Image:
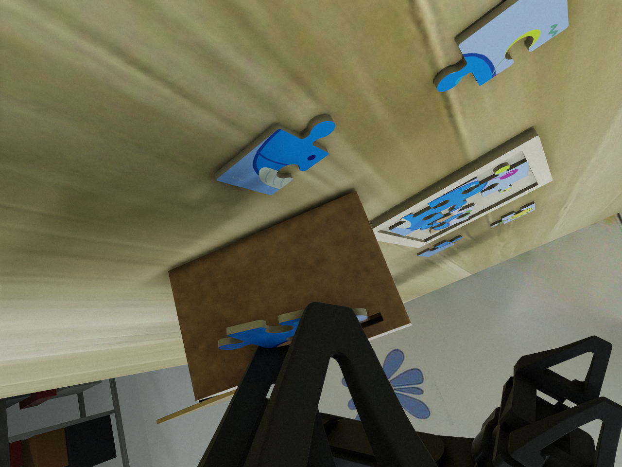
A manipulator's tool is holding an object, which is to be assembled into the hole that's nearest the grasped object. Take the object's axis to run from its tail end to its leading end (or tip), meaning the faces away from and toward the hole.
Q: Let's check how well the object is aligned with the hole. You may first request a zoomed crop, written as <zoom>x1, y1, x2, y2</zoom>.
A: <zoom>180, 220, 400, 440</zoom>
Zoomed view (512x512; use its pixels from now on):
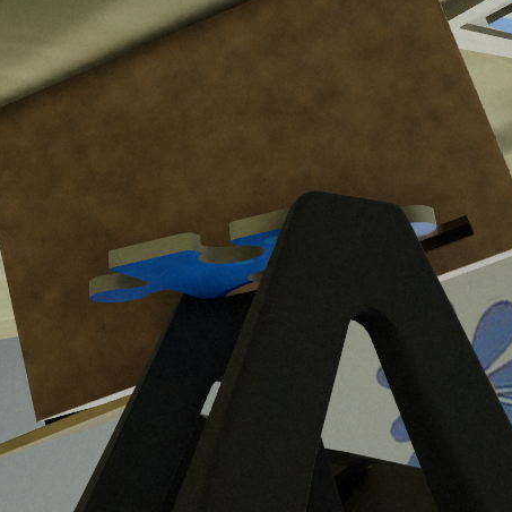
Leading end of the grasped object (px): (293, 274)
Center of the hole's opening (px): (334, 274)
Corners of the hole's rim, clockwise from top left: (202, 313), (466, 215), (473, 234), (207, 332)
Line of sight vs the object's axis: 23°
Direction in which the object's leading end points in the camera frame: [0.35, 0.39, 0.85]
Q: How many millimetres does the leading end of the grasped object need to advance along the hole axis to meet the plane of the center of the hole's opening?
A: Hard to tell from nearly end-on: about 21 to 40 mm. A side view would help.
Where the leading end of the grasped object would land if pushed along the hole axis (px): (337, 274)
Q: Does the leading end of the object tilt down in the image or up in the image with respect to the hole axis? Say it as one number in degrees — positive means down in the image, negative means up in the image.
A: 9
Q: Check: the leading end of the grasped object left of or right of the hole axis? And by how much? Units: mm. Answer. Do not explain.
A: 0.6 mm right
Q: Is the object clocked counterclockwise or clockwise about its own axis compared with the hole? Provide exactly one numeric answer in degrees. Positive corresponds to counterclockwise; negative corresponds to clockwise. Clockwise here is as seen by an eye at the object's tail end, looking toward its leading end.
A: -8
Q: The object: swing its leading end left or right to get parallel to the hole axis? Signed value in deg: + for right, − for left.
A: -6
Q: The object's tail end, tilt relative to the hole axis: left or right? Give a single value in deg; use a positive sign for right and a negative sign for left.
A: -6
